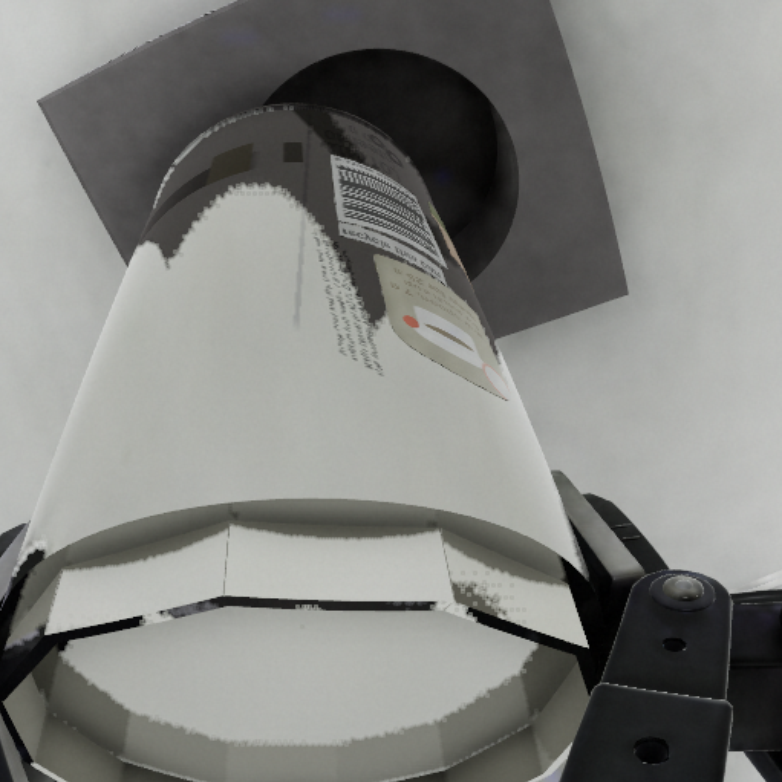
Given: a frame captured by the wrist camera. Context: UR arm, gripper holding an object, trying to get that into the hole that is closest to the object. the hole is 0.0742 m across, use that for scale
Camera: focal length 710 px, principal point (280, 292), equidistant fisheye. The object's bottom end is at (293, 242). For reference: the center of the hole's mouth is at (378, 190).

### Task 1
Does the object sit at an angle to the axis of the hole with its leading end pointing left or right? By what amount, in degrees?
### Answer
Left, 6 degrees

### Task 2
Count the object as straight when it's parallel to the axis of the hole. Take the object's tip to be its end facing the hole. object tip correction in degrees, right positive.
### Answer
6

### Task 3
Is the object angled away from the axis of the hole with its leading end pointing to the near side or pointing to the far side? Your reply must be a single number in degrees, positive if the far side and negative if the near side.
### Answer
-1

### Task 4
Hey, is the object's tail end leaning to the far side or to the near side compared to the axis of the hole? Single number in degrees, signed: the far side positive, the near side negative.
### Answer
1

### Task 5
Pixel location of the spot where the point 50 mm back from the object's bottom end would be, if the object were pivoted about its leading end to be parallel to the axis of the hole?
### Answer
(269, 348)

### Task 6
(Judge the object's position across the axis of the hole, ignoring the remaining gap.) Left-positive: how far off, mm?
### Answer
20.6 mm

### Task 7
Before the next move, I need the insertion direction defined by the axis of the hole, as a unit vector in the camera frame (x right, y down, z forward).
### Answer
[0.11, -0.47, 0.88]

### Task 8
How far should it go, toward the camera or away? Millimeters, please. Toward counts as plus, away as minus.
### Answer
+13.2 mm

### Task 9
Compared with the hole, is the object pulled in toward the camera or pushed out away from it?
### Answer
Pushed out

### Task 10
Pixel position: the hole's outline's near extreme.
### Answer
(394, 49)

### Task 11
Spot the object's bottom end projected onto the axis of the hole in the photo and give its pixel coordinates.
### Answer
(379, 202)

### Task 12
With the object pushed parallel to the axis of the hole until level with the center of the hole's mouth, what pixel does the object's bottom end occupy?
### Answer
(296, 229)

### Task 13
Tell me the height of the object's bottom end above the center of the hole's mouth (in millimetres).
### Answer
8.9 mm

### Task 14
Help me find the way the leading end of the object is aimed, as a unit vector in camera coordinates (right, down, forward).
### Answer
[0.01, -0.50, 0.87]

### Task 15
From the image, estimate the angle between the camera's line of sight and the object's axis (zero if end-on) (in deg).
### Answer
26 degrees

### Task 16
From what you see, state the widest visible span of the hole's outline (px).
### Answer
282 px

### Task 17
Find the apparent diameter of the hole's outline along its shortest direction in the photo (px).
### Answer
264 px
